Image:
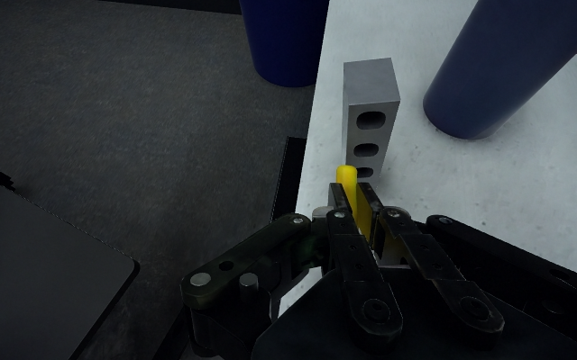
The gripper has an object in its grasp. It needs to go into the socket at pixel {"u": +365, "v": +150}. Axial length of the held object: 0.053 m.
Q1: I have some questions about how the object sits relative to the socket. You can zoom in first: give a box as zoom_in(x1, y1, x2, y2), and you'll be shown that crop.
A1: zoom_in(310, 110, 420, 220)
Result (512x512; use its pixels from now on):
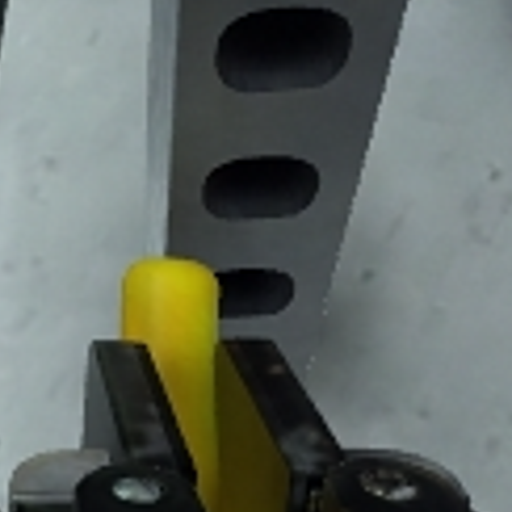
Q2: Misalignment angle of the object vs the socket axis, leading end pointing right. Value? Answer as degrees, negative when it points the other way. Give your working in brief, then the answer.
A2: Leading end at (170, 265)
10 mm back along its center line: (169, 338)
If it were straight, that would be at (176, 332)
The difference has a component of 8.3 px left
At about 7.87 px/mm, that's 8.3 / 7.87 = 1.1 mm
Its back end leans asin(1.1 / 10) = 6° that way, so its leading end points right
Final answer: +6
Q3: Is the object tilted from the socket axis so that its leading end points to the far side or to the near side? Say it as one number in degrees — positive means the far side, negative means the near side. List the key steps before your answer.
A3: If it were straight, the object would be seen about 59° from end-on
It's seen about 71° from end-on
Its back end leans 71 - 59 = 12° to the far side, so its leading end points to the near side
Final answer: -12
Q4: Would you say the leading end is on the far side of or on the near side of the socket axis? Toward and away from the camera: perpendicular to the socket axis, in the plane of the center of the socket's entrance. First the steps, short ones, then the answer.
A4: Leading end at (170, 265), socket at (259, 190)
Gap along the axis ≈ 6.0 mm
Pushed straight in, it lands at (166, 227)
Its miss has a component of 24.5 px to the far side
Scale that way ≈ 4.13 px/mm
Offset = 24.5 / 4.13 = 5.9 mm
Final answer: Far side
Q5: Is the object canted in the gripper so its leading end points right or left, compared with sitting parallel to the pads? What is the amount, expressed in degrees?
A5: 2 degrees right
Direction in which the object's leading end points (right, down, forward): [0.06, -0.96, 0.27]
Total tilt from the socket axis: 13 degrees
